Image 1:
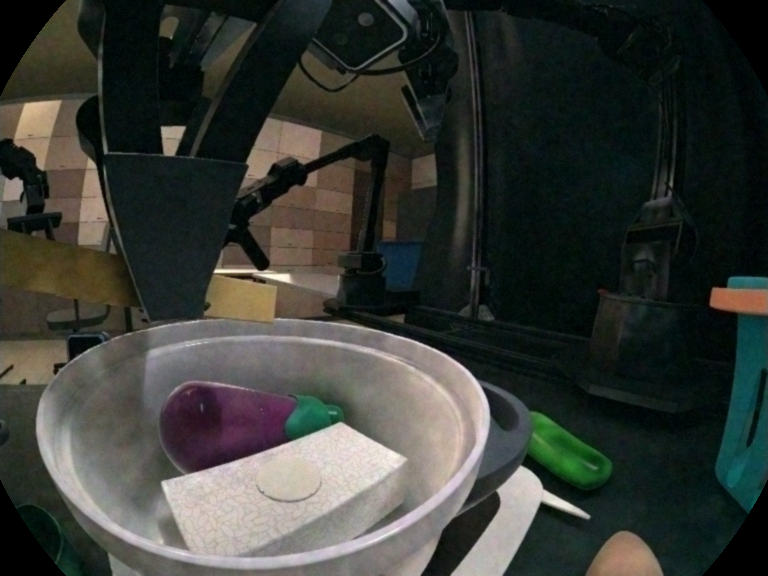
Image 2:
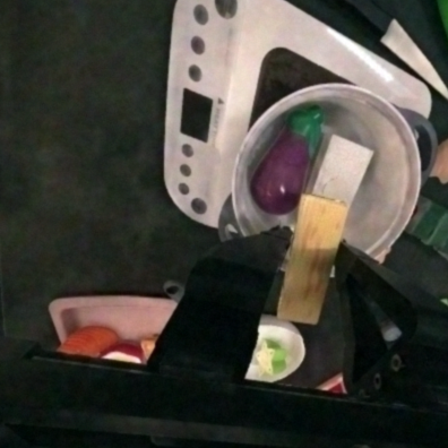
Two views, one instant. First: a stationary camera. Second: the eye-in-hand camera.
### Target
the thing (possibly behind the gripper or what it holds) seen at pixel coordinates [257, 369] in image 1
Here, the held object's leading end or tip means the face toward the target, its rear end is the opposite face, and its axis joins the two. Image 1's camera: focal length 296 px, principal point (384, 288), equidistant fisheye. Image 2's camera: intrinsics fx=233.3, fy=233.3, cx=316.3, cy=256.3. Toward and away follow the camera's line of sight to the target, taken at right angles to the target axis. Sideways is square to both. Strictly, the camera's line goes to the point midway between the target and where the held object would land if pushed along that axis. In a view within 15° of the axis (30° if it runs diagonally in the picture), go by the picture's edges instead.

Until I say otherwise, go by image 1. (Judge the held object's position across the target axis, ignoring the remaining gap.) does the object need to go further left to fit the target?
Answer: no
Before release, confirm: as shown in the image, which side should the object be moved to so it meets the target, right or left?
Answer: Right
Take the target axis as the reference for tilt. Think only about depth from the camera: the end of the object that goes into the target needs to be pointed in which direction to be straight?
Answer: Away from the camera
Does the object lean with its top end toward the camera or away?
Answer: away
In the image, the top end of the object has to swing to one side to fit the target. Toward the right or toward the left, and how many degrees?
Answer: Toward the left, 9°
